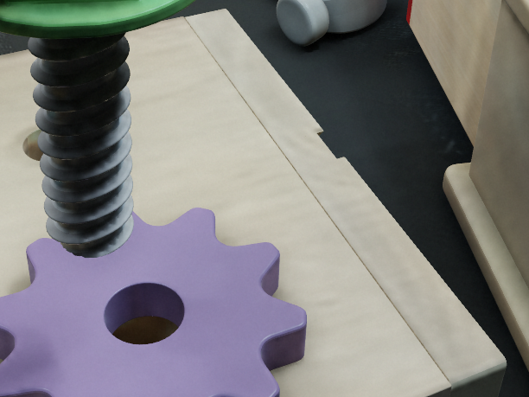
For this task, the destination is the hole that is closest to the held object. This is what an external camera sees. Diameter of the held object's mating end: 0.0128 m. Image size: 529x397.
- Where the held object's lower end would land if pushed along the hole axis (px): (106, 339)
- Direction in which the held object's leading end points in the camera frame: [-0.08, 0.80, 0.60]
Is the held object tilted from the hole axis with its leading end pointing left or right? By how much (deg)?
Left, 2 degrees
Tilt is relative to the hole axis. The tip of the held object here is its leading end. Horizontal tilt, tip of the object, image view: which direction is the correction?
Right
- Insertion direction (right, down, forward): [-0.05, 0.82, 0.57]
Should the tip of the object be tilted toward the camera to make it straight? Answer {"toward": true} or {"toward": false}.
{"toward": true}
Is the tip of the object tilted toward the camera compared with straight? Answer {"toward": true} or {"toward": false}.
{"toward": false}
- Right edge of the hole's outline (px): (184, 307)
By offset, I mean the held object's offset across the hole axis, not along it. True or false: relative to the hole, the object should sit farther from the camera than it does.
True
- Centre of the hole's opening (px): (144, 312)
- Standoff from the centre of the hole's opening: 24 mm
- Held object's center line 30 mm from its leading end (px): (86, 67)
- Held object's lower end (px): (95, 230)
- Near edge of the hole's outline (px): (147, 343)
